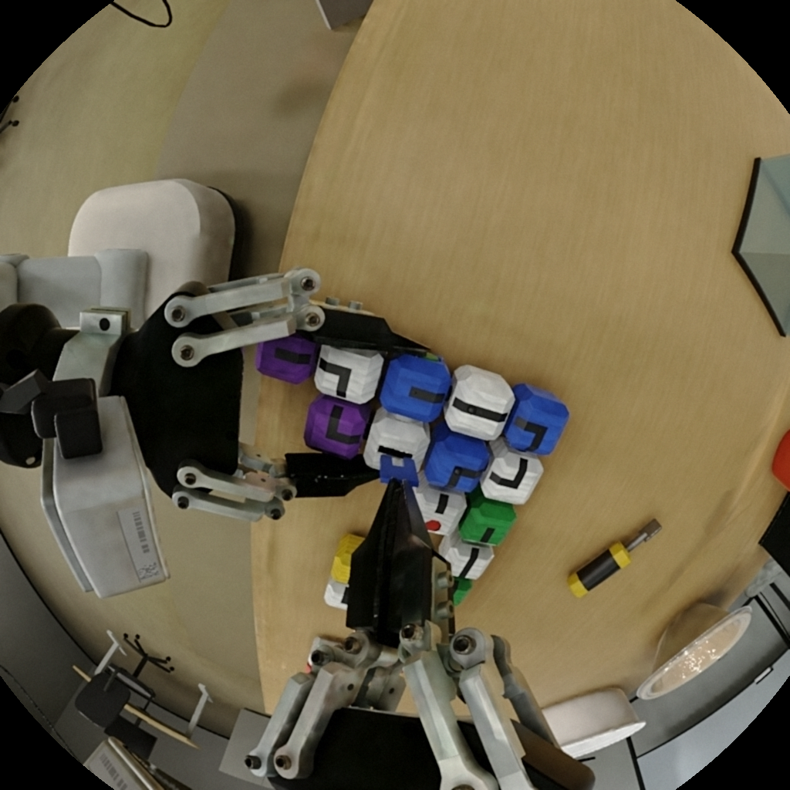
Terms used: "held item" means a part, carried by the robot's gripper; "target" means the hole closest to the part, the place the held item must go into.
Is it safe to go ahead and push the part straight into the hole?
No. Swing the part's rear end 7° to the left, pivoting on its leading end. Turn it 5° clockwise, as seen from its rear end. Shift the part 0.9 mm to the left. Then push it straight in.
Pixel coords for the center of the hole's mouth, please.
(395, 453)
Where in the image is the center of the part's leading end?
(396, 457)
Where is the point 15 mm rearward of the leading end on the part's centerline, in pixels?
(398, 473)
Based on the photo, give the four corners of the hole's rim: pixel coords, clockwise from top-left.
(379, 445), (413, 454), (410, 461), (377, 452)
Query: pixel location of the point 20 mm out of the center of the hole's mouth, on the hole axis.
(391, 476)
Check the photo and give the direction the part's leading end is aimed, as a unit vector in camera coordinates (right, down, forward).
[-0.06, -0.31, 0.95]
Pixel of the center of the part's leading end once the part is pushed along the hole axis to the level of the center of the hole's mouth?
(397, 453)
